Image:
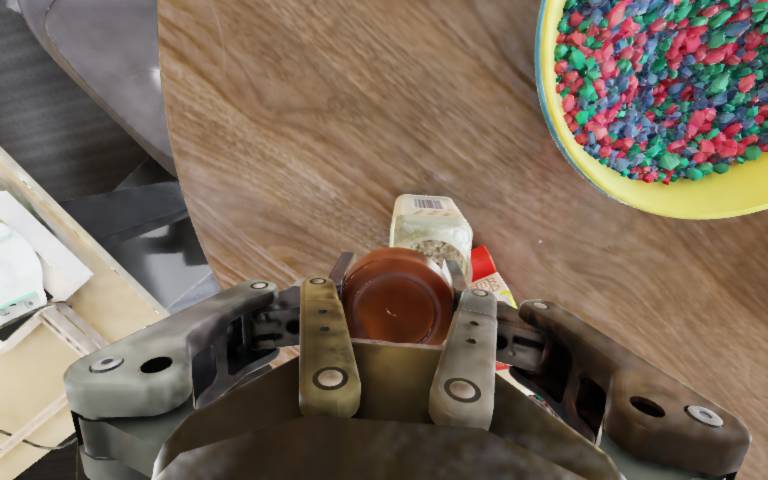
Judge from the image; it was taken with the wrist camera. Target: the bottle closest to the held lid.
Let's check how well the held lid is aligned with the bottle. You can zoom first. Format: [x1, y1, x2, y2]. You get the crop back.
[270, 160, 500, 390]
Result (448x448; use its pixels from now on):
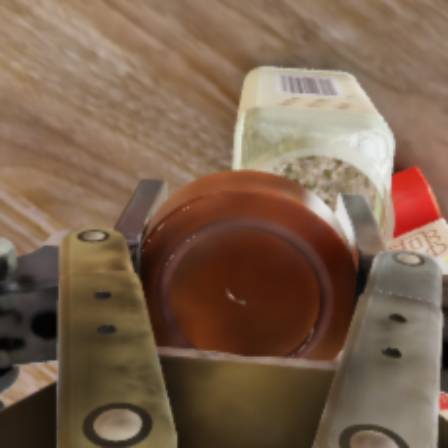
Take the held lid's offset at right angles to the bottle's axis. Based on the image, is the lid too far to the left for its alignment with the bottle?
Yes
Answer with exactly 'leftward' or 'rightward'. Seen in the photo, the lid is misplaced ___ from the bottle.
leftward
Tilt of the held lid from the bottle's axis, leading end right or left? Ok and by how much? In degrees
Left, 1 degree
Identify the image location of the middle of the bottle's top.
(314, 223)
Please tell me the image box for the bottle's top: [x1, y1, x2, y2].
[235, 148, 394, 295]
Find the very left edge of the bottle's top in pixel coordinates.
(234, 226)
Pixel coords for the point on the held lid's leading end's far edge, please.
(251, 364)
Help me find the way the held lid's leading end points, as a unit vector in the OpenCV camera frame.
[0.05, -0.29, 0.95]
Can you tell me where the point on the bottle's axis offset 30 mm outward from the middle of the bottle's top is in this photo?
(324, 280)
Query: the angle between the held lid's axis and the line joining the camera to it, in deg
27 degrees
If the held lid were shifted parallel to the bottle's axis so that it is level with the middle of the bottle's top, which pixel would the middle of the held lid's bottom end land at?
(248, 226)
